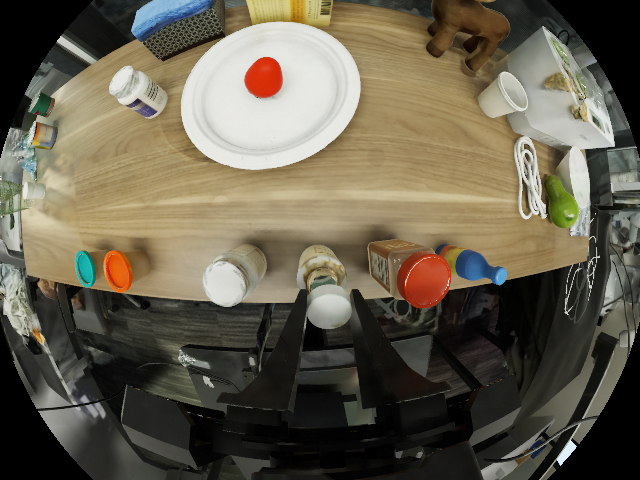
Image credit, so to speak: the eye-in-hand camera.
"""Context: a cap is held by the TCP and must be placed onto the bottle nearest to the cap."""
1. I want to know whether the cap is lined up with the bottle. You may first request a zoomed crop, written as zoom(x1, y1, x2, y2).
zoom(270, 250, 370, 350)
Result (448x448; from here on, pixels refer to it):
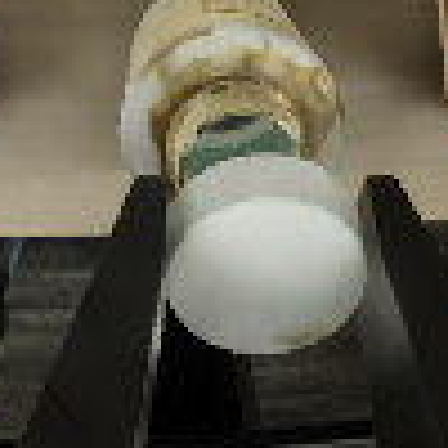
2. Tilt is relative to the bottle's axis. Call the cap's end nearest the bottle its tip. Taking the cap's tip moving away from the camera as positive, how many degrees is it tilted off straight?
-13°
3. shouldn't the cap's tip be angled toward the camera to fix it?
no
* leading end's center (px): [261, 235]
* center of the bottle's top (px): [243, 172]
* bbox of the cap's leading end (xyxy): [162, 151, 358, 310]
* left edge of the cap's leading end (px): [164, 253]
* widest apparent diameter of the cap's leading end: 198 px
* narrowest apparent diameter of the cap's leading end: 157 px
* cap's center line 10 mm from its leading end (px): [266, 280]
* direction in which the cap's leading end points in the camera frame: [-0.04, -0.35, 0.94]
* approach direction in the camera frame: [-0.06, -0.11, 0.99]
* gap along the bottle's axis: 0.0280 m
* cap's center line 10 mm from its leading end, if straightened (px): [268, 264]
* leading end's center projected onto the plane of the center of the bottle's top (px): [245, 172]
